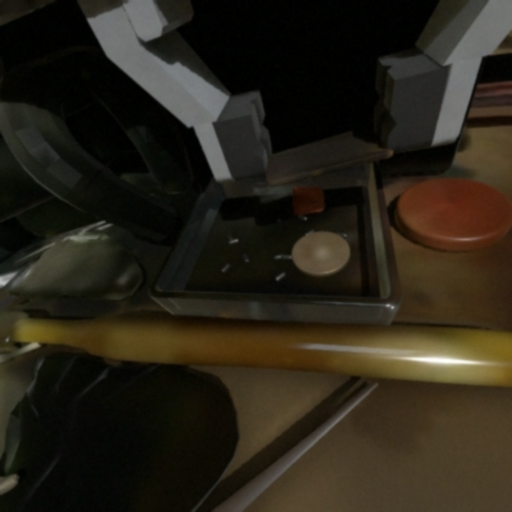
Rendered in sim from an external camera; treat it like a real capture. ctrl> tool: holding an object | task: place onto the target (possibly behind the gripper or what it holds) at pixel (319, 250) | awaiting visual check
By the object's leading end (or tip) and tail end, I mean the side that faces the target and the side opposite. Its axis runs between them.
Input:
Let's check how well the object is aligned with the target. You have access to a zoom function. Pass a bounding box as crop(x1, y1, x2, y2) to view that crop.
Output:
crop(220, 90, 470, 340)
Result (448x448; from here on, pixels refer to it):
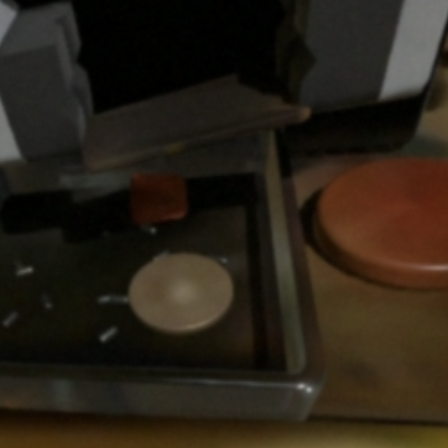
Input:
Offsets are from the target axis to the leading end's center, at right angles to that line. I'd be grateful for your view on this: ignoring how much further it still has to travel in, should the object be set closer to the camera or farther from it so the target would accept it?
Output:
closer
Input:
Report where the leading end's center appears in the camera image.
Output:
(181, 127)
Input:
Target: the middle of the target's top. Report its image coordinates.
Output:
(178, 288)
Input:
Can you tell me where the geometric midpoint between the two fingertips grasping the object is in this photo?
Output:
(182, 124)
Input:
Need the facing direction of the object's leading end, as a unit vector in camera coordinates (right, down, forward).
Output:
[0.25, 0.67, 0.69]
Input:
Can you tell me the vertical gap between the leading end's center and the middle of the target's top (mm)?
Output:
32.0 mm
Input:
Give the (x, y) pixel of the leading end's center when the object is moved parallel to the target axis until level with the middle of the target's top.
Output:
(192, 274)
